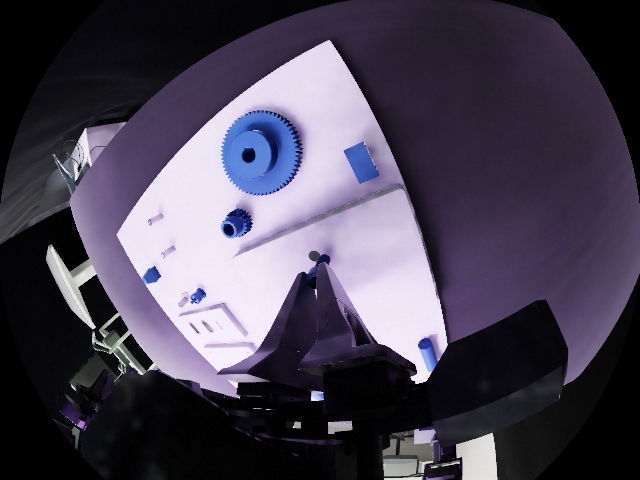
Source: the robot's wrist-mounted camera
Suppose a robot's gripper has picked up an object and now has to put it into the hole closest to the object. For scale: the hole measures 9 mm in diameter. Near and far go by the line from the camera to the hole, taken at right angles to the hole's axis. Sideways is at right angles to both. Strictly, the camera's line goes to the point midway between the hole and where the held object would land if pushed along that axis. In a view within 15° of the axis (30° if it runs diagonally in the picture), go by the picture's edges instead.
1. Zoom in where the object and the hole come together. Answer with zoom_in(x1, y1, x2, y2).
zoom_in(280, 210, 380, 310)
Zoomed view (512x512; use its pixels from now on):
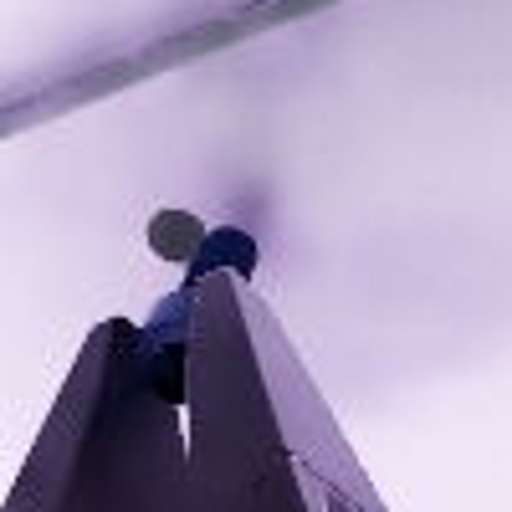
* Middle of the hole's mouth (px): (176, 236)
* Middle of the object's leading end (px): (229, 250)
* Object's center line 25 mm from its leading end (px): (186, 350)
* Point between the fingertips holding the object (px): (180, 318)
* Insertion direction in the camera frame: [0.23, -0.42, 0.88]
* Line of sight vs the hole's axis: 33 degrees
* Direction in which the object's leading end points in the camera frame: [0.23, -0.41, 0.89]
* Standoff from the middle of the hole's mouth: 2 mm
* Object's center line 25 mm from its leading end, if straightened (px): (186, 352)
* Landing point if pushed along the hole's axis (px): (232, 243)
